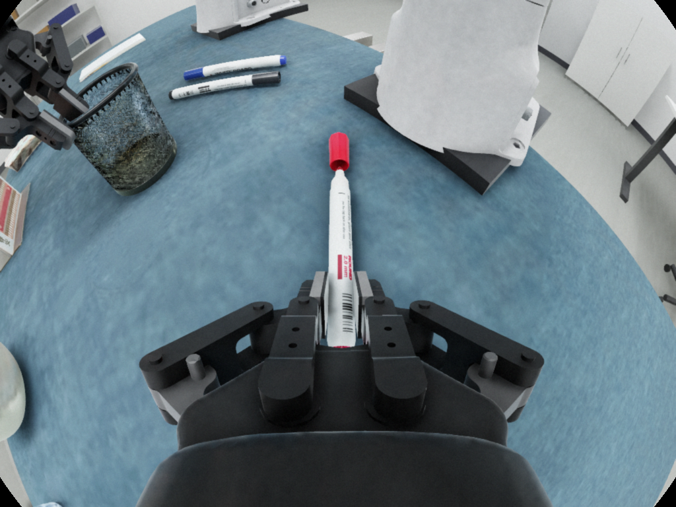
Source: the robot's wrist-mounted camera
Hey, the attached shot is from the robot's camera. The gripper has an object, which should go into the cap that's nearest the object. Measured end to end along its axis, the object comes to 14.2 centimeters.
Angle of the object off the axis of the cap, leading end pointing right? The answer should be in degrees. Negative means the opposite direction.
1
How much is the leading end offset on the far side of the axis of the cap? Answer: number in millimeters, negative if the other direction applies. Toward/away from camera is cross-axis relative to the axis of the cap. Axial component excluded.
0.0
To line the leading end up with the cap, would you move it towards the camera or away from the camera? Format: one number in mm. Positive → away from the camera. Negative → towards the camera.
0.0
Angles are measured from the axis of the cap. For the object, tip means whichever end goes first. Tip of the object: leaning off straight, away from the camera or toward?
Away
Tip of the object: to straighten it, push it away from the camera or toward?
Toward
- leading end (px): (339, 167)
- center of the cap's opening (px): (339, 165)
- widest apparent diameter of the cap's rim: 17 px
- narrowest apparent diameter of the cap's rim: 11 px
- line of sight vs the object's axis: 43°
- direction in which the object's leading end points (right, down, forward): [0.00, -0.87, 0.49]
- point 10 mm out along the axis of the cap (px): (339, 175)
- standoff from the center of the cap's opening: 1.8 mm
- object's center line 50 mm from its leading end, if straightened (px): (341, 221)
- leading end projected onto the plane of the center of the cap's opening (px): (339, 165)
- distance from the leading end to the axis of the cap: 0.1 mm
